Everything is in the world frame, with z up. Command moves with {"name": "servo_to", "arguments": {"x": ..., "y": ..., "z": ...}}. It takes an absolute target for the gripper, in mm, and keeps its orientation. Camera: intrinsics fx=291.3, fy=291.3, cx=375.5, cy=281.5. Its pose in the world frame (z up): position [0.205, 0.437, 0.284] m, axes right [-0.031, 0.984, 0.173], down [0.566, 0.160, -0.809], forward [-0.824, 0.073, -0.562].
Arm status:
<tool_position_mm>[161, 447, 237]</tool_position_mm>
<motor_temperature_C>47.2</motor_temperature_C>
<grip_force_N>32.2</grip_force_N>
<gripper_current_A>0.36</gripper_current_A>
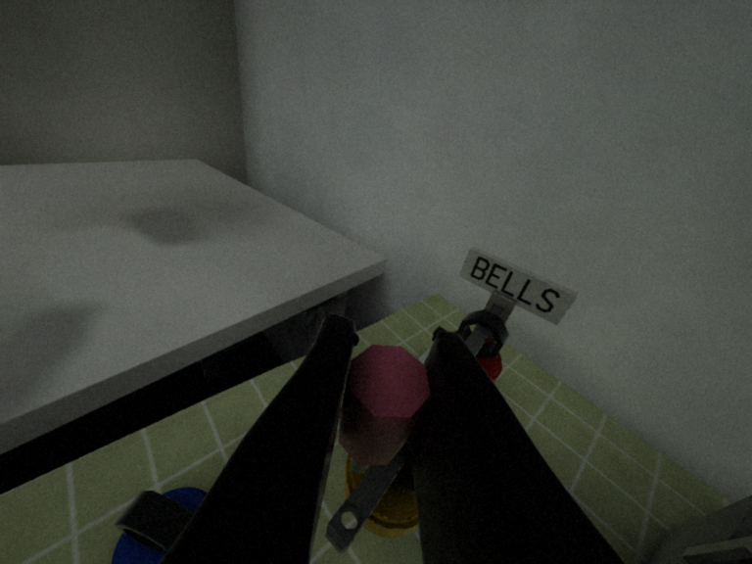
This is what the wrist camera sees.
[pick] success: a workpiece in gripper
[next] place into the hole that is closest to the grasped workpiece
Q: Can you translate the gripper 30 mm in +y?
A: {"name": "servo_to", "arguments": {"x": 161, "y": 477, "z": 237}}

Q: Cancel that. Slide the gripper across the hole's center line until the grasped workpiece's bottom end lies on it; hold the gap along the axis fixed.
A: {"name": "servo_to", "arguments": {"x": 164, "y": 449, "z": 237}}
